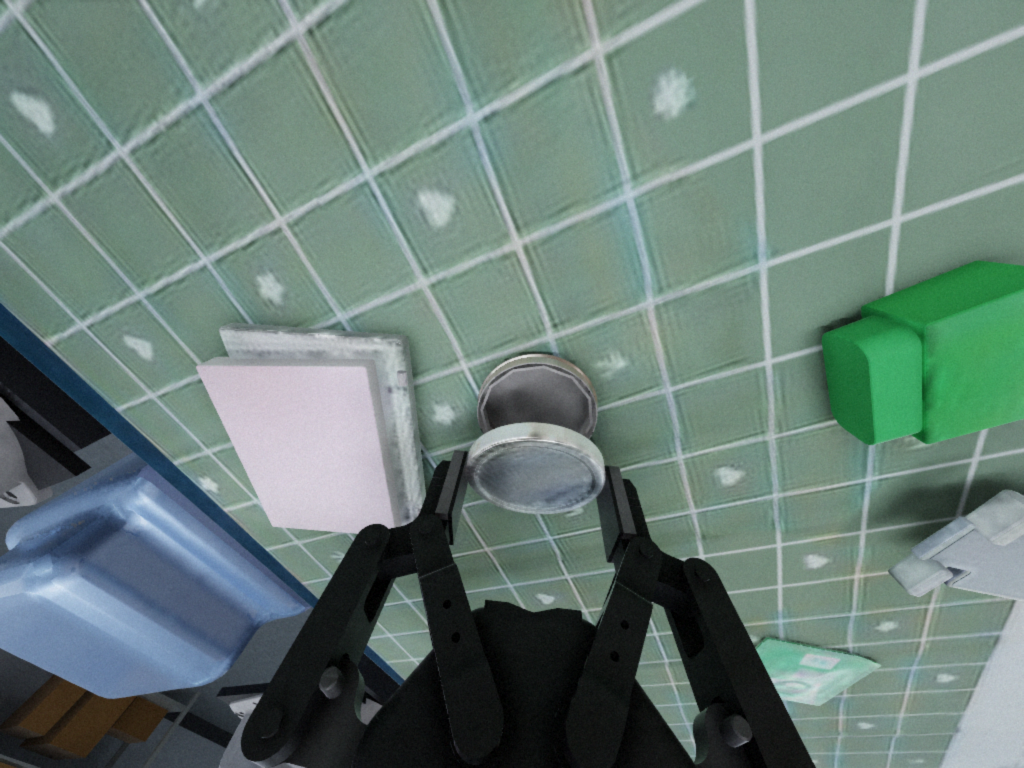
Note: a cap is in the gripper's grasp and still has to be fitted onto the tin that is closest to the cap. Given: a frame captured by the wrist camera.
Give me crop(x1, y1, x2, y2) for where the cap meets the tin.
crop(360, 290, 660, 590)
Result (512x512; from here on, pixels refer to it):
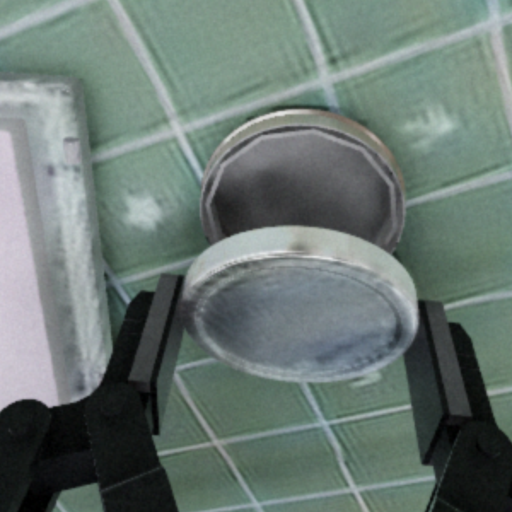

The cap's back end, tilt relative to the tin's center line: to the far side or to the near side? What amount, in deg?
Far side, 14.8°

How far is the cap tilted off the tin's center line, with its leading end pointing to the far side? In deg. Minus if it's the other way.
-14.8

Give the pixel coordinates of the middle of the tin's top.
(300, 217)

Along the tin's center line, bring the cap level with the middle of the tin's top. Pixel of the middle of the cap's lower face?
(299, 256)

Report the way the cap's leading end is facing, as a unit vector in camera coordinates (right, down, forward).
[0.08, -0.68, 0.73]

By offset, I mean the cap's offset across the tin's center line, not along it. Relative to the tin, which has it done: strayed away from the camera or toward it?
away

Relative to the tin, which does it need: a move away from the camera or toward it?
toward

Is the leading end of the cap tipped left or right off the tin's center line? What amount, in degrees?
Right, 0.3°

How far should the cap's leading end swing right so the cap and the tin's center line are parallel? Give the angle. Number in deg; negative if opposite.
-0.3

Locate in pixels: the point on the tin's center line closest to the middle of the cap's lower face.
(299, 259)

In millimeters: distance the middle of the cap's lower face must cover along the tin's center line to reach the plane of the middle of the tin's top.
21.1 mm

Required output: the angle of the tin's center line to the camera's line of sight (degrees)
33.5°

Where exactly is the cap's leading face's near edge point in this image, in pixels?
(300, 225)

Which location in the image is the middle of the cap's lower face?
(298, 300)
